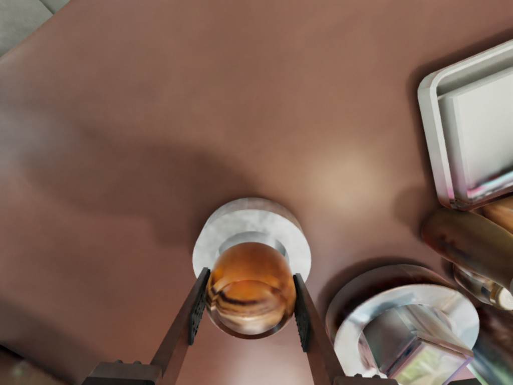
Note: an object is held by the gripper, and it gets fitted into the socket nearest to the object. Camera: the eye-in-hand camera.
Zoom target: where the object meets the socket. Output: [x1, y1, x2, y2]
[170, 200, 320, 350]
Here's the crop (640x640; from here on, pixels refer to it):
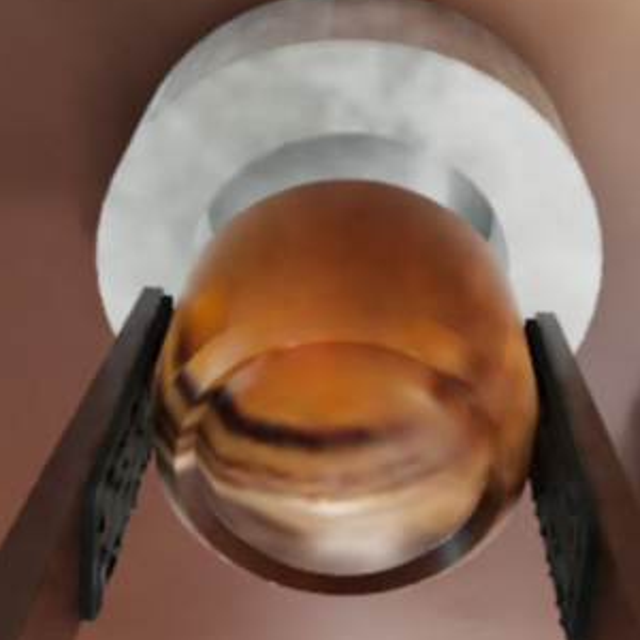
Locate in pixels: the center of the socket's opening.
[349, 275]
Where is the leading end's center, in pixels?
[349, 312]
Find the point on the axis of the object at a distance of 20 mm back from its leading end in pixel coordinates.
[345, 386]
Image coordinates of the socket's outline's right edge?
[509, 279]
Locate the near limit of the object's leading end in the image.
[352, 174]
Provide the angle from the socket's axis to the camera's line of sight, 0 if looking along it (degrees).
37
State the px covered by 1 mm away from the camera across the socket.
3.7
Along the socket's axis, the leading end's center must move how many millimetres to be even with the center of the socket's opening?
20 mm
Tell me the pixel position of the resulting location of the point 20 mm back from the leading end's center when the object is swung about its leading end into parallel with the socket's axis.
[347, 386]
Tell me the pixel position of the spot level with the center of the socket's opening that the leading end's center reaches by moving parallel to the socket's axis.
[350, 251]
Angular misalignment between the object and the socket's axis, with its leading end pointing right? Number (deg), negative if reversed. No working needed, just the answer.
1
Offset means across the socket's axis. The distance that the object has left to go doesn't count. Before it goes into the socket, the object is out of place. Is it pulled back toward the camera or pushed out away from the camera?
Pulled back
